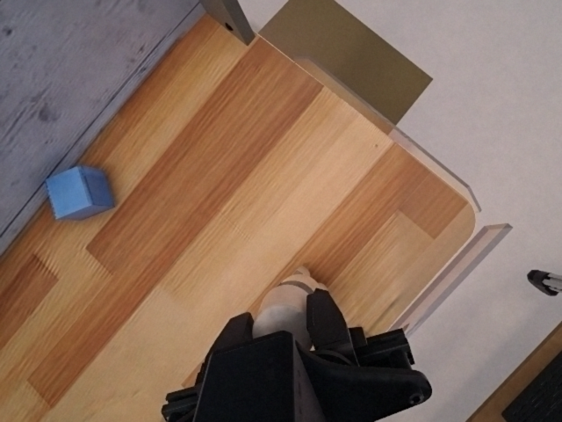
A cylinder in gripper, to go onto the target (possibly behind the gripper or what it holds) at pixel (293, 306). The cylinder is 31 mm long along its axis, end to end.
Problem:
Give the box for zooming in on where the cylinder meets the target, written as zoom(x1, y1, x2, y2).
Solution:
zoom(220, 250, 340, 370)
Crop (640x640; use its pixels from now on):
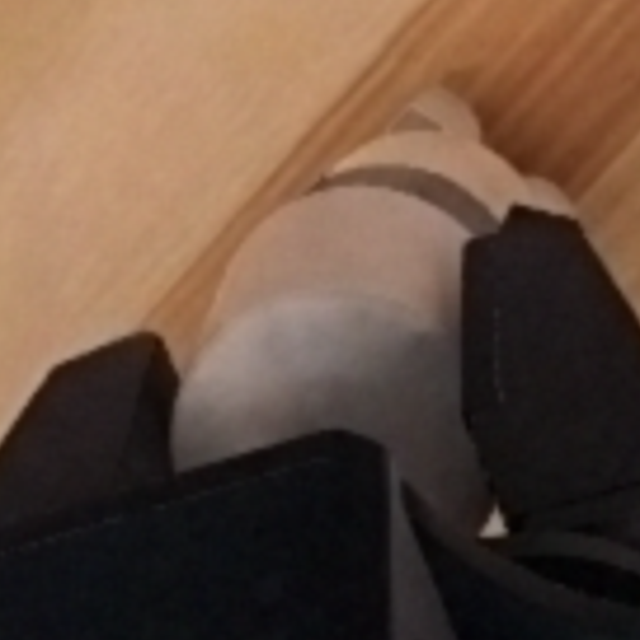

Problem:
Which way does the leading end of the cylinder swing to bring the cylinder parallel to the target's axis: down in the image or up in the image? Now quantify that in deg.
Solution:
9 degrees down

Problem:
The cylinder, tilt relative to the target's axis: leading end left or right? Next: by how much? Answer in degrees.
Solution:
4 degrees left

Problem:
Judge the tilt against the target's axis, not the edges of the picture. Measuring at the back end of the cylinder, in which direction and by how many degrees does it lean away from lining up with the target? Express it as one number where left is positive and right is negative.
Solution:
-4°

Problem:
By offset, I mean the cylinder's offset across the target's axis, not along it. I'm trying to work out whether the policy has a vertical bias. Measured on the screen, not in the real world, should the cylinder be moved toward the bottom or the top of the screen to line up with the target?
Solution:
Top

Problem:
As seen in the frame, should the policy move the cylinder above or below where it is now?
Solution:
Above
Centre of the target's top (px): (389, 303)
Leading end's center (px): (363, 323)
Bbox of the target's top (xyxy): [251, 162, 530, 445]
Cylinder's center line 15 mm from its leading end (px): (351, 381)
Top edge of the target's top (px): (389, 161)
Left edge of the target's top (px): (249, 299)
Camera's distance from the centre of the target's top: 22.8 cm
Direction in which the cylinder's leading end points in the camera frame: [0.09, -0.12, 0.99]

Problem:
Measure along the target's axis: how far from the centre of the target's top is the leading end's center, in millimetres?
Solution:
Can't tell exactly from nearly end-on: roughly 0 to 14 mm. A look from the side would help.
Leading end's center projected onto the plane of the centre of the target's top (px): (371, 312)
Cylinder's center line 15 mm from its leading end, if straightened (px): (339, 355)
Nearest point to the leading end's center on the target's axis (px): (382, 314)
